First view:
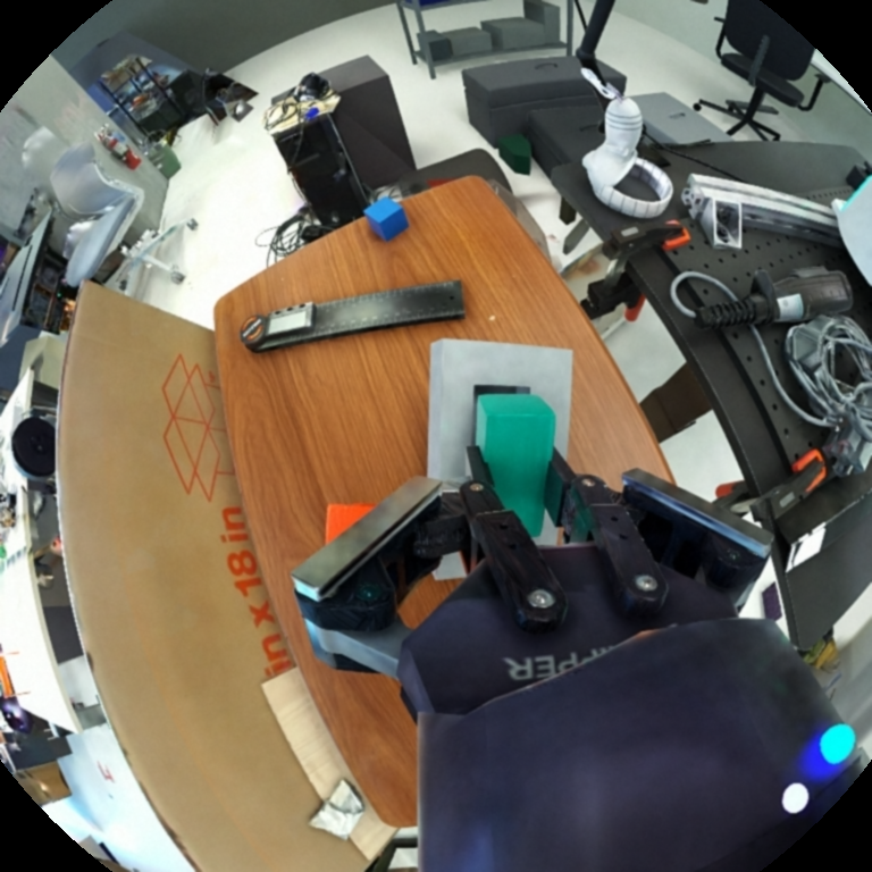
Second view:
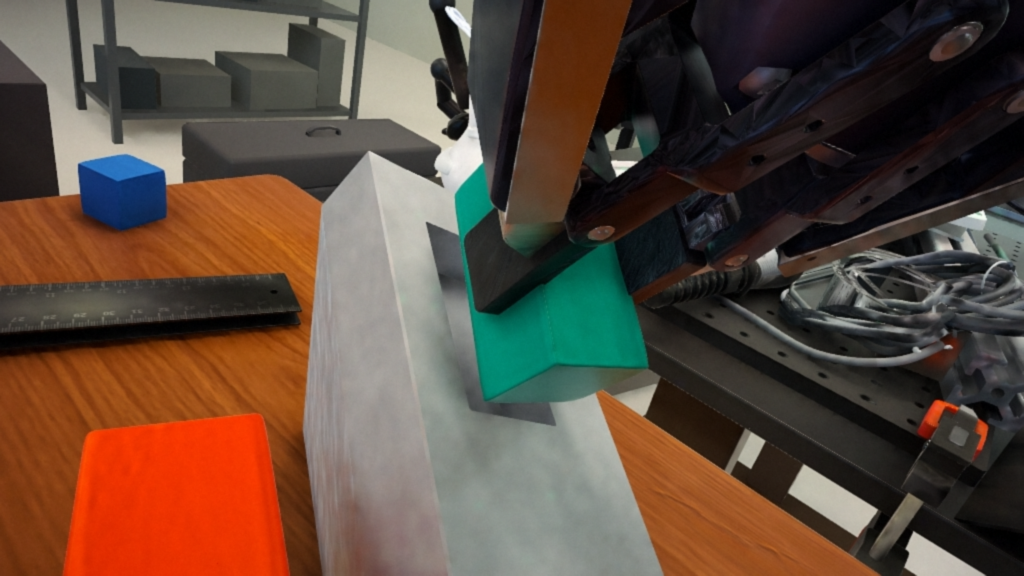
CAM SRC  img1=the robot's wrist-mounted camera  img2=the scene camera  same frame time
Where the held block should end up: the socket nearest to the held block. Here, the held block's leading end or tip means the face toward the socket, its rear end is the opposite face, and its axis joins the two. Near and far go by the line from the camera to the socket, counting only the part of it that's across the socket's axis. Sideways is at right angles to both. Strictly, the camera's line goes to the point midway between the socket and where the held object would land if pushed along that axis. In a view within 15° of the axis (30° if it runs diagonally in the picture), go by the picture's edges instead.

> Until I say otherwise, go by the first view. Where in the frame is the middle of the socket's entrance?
(499, 446)
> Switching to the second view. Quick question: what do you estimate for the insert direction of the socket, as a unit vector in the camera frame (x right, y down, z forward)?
[-0.68, 0.57, 0.47]
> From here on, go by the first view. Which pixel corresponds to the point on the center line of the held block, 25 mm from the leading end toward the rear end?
(514, 477)
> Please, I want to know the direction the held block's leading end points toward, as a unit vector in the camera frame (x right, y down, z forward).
[-0.01, -0.37, 0.93]
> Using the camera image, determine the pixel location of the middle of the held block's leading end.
(504, 453)
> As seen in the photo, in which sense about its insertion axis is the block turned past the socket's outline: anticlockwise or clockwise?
anticlockwise
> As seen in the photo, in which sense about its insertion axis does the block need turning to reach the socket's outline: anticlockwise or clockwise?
clockwise
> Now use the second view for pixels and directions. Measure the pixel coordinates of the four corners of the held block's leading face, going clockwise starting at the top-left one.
(450, 192), (534, 210), (574, 403), (482, 403)
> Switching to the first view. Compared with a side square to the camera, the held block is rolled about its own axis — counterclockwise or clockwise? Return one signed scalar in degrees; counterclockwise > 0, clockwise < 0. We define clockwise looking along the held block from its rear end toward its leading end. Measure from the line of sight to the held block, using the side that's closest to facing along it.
-24
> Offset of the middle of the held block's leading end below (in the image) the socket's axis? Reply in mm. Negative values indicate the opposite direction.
2
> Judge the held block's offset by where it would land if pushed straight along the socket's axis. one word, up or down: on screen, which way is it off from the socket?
down
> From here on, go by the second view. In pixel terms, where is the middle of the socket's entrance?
(487, 319)
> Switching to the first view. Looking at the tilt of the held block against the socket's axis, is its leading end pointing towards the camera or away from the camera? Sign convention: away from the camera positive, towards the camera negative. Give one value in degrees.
6
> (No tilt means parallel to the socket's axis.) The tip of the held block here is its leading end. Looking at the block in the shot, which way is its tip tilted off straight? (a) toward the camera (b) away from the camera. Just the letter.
b
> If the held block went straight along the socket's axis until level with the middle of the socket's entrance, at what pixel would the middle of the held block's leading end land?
(494, 448)
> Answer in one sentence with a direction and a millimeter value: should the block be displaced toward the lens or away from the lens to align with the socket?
It should be displaced 2 mm away from the lens.
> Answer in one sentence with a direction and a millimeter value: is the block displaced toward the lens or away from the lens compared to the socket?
It is displaced 2 mm toward the lens.
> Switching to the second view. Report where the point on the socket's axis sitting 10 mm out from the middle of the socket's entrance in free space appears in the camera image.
(511, 299)
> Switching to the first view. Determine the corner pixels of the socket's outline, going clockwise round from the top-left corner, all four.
(473, 384), (530, 386), (523, 502), (467, 506)
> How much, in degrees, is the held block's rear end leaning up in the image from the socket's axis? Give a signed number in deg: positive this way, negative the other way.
-17
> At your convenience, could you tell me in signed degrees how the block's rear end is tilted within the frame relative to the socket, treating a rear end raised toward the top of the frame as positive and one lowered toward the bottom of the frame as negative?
-17°
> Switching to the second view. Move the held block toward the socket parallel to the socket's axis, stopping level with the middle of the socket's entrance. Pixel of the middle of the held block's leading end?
(481, 320)
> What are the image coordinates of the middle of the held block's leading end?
(511, 295)
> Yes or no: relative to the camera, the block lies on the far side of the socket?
No
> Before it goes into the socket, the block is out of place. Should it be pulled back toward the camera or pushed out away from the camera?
Pushed out
